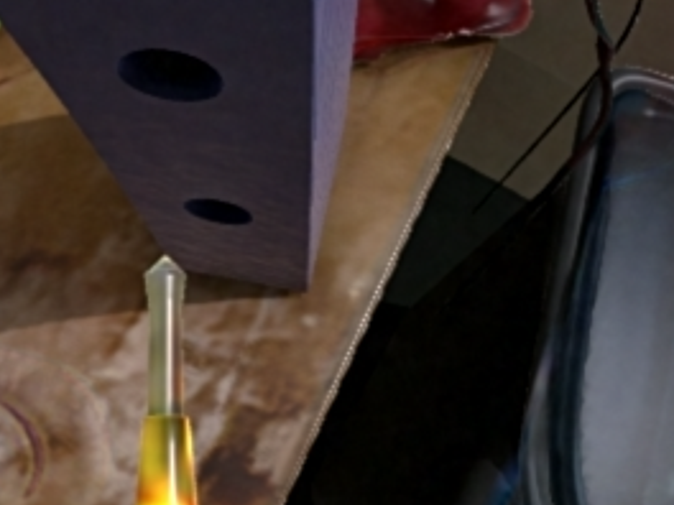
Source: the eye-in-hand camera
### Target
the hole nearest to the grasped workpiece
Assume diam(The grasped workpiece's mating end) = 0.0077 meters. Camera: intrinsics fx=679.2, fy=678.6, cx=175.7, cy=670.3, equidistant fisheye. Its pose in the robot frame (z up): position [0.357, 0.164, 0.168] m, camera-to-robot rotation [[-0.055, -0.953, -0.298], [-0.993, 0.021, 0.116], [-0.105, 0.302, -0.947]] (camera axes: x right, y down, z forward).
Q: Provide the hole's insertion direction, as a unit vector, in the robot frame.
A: [0.96, -0.26, 0.00]

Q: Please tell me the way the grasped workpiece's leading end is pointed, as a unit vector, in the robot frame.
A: [1.00, -0.06, 0.03]

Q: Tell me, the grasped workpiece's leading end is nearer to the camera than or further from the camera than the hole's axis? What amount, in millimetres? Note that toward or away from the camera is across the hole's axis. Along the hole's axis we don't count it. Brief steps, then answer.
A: Leading end at (165, 255), hole at (169, 76)
Gap along the axis ≈ 23.1 mm
Pushed straight in, it lands at (208, 85)
Its miss has a component of 0.5 px further from the camera
Scale that way ≈ 3.94 px/mm
Offset = 0.5 / 3.94 = 0.1 mm
Answer: further, 0.1 mm

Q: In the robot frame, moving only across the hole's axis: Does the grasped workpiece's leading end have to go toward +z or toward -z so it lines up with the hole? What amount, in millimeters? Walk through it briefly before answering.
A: Move to the right ≈ -4.5 mm, along [-0.26, -0.94, -0.21]
Move further from the camera ≈ -0.1 mm, along [0.06, 0.20, -0.98]
z: -4.5 × -0.21 + -0.1 × -0.98 = 1.0 mm
Answer: +z, 1.0 mm

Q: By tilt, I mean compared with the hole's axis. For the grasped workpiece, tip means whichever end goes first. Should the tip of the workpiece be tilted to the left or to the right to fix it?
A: The tip should be tilted to the right.

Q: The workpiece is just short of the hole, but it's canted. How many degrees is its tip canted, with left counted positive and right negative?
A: +12°

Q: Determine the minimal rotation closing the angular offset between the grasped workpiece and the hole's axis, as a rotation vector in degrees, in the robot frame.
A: [1, 2, -12]
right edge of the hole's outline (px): (223, 88)
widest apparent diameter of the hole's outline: 110 px
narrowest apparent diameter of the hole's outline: 49 px
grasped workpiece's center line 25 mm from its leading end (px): (165, 475)
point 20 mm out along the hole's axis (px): (131, 222)
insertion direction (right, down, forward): [0.21, -0.92, -0.32]
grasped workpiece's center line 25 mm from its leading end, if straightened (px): (117, 471)
